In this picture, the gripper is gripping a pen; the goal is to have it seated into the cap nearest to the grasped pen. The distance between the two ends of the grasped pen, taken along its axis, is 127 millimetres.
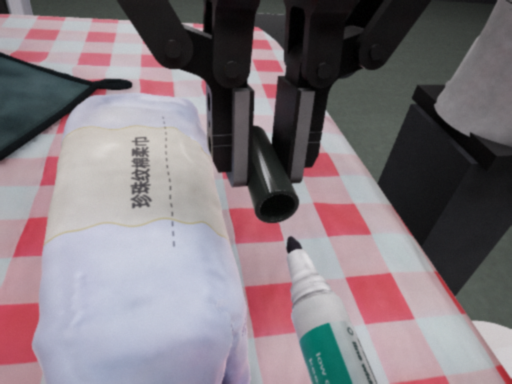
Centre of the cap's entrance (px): (277, 207)
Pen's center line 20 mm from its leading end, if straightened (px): (309, 286)
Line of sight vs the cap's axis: 48 degrees
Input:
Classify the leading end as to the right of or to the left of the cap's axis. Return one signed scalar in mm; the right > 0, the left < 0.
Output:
0
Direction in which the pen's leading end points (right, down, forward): [-0.23, -0.69, 0.68]
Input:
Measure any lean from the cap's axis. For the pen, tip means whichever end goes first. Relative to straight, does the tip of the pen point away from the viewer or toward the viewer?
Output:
toward
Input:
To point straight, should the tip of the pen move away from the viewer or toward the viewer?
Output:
away
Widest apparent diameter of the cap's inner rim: 36 px
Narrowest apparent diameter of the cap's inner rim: 24 px
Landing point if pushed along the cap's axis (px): (281, 214)
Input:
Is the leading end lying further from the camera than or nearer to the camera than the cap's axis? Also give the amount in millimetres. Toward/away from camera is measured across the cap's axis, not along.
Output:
4 mm further
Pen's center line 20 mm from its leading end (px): (308, 288)
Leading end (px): (290, 237)
